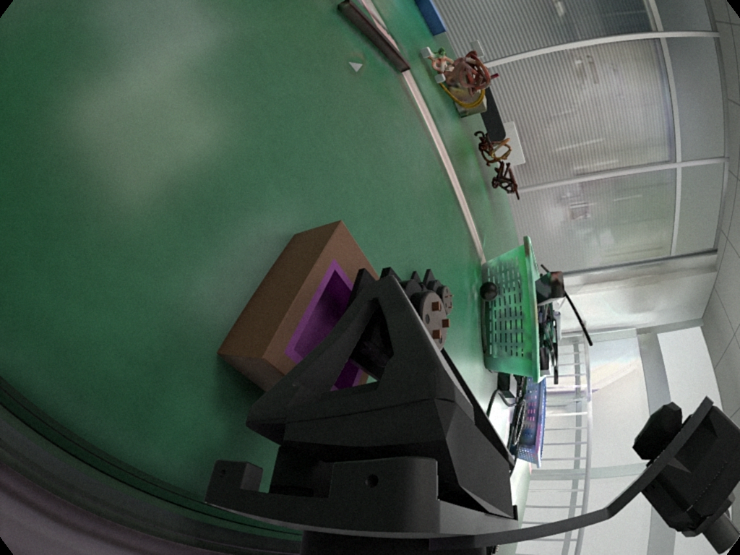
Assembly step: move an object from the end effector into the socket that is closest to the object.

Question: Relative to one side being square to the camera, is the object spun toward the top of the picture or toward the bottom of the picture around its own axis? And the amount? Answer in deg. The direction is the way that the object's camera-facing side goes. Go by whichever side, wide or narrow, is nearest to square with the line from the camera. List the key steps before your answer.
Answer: Across its leading end, its midline runs from (358, 368) to (380, 292)
Square to the camera, that would run from (374, 371) to (366, 284)
So it's rolled about 32° toward the top of the picture
=> 32° up

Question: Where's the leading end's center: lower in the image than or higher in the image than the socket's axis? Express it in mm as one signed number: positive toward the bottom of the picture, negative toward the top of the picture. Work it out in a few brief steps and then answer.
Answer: Leading end at (370, 328), socket at (341, 334)
Gap along the axis ≈ 9.4 mm
Pushed straight in, it lands at (354, 328)
Its miss has a component of 5.4 px toward the top of the picture
Scale that way ≈ 1.99 px/mm
Offset = 5.4 / 1.99 = 2.7 mm
=> -2.7

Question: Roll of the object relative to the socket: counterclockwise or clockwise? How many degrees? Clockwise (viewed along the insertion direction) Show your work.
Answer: Across its leading end, its midline runs from (358, 368) to (380, 292)
Matched to the socket, that would run from (355, 366) to (382, 294)
So it's rolled about 6° counterclockwise
=> 6° counterclockwise

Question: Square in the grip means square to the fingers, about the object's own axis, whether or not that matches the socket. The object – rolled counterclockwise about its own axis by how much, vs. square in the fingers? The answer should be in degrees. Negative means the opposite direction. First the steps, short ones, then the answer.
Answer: Across its leading end, its midline runs from (358, 368) to (380, 292)
Square in the fingers, that would run from (355, 366) to (382, 294)
So it's rolled about 6° counterclockwise
=> 6

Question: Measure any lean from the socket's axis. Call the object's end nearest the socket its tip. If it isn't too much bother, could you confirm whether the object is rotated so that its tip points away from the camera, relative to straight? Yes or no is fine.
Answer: Yes

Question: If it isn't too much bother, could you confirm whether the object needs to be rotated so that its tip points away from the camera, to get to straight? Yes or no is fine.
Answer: No

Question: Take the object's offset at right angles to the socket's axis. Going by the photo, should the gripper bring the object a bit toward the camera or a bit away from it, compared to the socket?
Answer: A bit toward the camera, 11.4 mm.

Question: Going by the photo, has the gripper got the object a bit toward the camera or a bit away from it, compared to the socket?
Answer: A bit away from the camera, 11.4 mm.
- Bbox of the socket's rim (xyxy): [293, 269, 375, 397]
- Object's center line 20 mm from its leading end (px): (405, 324)
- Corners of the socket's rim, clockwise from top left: (334, 269), (375, 323), (348, 397), (293, 349)
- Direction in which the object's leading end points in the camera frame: [-0.80, 0.16, 0.57]
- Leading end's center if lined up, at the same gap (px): (356, 334)
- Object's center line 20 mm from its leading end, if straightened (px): (406, 326)
